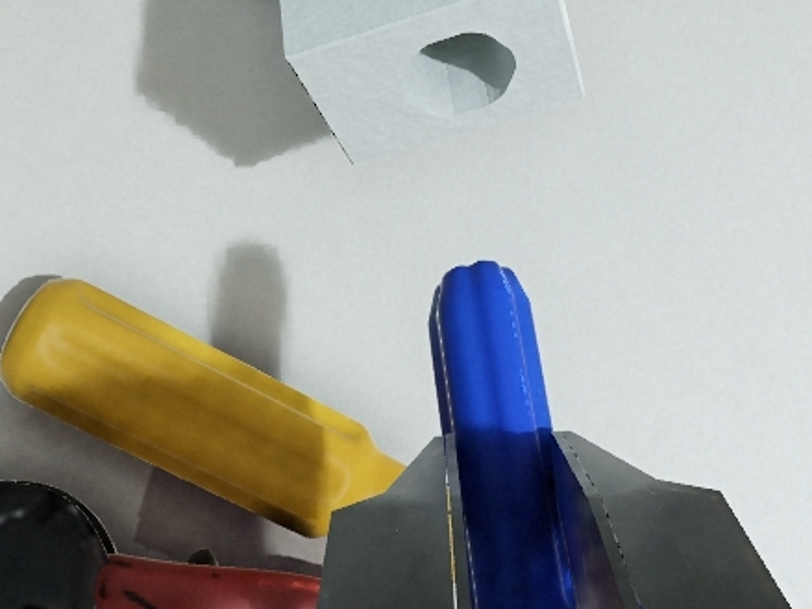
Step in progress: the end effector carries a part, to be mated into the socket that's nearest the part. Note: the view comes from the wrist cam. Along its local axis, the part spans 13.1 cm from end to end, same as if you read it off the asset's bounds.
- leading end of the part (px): (473, 276)
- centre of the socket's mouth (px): (458, 76)
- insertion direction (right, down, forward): [-0.11, -0.91, 0.40]
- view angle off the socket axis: 50 deg
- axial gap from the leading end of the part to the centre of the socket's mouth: 32.5 mm
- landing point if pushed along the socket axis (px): (444, 88)
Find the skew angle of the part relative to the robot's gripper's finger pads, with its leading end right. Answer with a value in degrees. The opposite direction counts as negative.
-4
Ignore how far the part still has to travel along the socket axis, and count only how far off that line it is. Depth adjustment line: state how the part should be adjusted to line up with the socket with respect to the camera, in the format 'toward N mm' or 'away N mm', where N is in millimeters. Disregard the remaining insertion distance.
toward 2.1 mm
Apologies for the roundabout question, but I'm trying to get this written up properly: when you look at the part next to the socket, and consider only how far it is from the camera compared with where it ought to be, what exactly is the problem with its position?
It's too far from the camera
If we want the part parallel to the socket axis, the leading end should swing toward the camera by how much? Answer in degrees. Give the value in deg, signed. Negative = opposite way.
-1
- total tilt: 1 deg
